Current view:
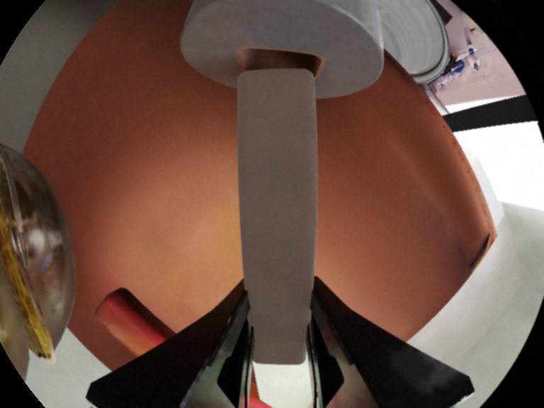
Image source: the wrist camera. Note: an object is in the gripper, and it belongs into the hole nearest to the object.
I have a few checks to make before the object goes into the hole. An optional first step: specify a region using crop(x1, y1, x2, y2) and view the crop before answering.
crop(150, 10, 480, 340)
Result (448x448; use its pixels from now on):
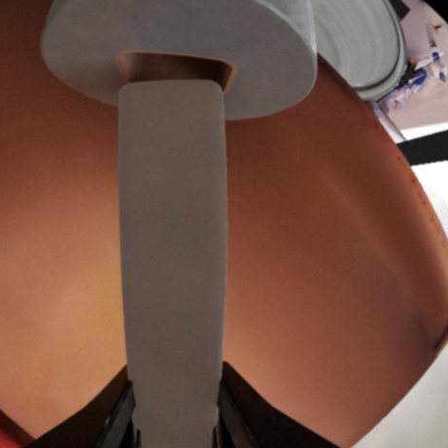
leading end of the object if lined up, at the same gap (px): [174, 87]
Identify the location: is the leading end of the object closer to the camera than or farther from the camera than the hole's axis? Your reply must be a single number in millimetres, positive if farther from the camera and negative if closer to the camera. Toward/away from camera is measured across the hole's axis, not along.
2
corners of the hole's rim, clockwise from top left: [118, 51], [235, 63], [222, 95], [129, 85]
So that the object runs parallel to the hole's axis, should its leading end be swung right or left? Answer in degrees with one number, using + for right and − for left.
8
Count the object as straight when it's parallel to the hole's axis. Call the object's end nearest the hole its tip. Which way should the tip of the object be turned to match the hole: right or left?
Right
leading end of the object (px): [170, 89]
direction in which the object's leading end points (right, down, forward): [-0.02, -0.99, -0.16]
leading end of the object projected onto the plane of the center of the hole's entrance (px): [172, 76]
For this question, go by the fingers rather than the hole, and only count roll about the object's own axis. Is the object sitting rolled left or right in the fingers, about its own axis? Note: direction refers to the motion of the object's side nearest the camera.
left
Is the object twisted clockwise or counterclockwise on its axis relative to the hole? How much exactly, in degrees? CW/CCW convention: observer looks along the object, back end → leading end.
2° counterclockwise
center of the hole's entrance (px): [176, 73]
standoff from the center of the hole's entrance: 5 mm
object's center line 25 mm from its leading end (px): [173, 171]
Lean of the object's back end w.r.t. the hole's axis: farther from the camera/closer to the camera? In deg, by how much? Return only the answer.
1° farther
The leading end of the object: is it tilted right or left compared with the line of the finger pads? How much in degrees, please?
0°
